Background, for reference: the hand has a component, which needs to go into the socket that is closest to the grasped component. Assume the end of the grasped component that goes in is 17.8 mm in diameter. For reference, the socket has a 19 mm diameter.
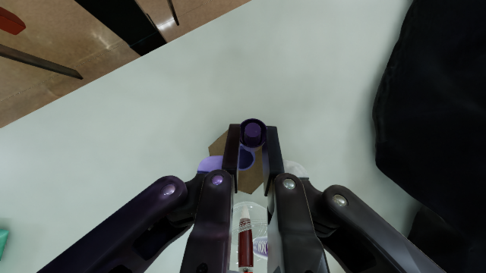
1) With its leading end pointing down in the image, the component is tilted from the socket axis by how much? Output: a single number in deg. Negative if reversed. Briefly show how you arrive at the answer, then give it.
Leading end at [251, 141]
20 mm back along its center line: [252, 133]
If it were straight, that would be at [252, 134]
The difference has a component of 0.3 px up in the image
At about 1.55 px/mm, that's 0.3 / 1.55 = 0.2 mm
Its tail end leans asin(0.2 / 20) = 1° that way, so its leading end points down in the image
Answer: 1
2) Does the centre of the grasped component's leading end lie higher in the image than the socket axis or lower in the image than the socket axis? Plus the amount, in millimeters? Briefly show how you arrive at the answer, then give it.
Leading end at [251, 141], socket at [242, 157]
Gap along the axis ≈ 15.2 mm
Pushed straight in, it lands at [251, 145]
Its miss has a component of 11.2 px up in the image
Scale that way ≈ 1.21 px/mm
Offset = 11.2 / 1.21 = 9.3 mm
Answer: higher, 9.3 mm
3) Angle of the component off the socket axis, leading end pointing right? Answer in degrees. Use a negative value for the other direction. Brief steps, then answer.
Leading end at [251, 141]
20 mm back along its center line: [252, 133]
If it were straight, that would be at [252, 134]
The difference has a component of 0.2 px right
At about 1.62 px/mm, that's 0.2 / 1.62 = 0.1 mm
Its tail end leans asin(0.1 / 20) = 0° that way
Answer: 0
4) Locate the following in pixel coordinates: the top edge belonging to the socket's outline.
[242, 145]
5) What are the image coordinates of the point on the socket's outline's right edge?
[253, 157]
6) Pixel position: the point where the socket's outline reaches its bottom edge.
[242, 168]
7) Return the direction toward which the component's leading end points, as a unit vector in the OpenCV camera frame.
[0.04, 0.27, 0.96]
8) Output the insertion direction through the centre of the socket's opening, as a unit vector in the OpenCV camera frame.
[0.04, 0.26, 0.97]
